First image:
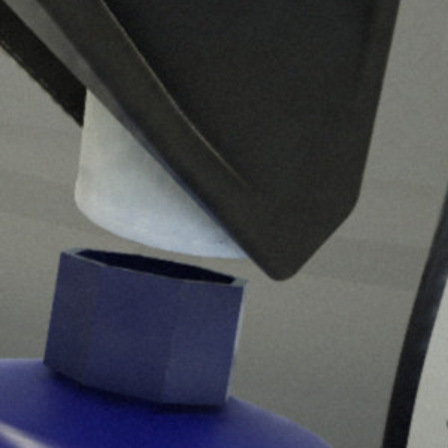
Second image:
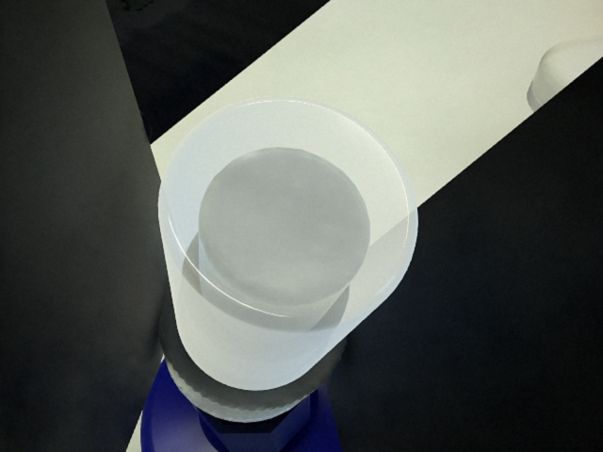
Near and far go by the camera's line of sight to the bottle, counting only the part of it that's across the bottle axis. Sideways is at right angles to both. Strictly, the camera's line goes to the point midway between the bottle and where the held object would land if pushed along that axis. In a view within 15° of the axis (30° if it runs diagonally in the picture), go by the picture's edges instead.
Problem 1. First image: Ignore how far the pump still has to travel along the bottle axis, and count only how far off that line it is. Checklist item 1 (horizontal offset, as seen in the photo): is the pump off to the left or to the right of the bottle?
Right
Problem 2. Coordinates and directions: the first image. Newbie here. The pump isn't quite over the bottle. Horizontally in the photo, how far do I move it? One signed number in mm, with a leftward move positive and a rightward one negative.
+3 mm
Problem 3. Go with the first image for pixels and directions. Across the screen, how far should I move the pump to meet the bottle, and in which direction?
3 mm to the left
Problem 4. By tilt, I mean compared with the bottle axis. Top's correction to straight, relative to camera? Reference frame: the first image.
18° away from the camera.
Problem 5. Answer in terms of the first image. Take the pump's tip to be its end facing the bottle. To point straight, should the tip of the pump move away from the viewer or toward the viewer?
toward
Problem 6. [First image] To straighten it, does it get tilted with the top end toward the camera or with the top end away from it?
Top away
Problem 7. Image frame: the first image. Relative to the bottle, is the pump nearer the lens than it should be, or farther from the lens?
Farther
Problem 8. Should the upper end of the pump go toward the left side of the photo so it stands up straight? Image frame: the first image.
No
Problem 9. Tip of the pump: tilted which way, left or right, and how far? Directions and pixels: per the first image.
2° to the right
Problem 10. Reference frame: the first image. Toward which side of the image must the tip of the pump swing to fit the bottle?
Left
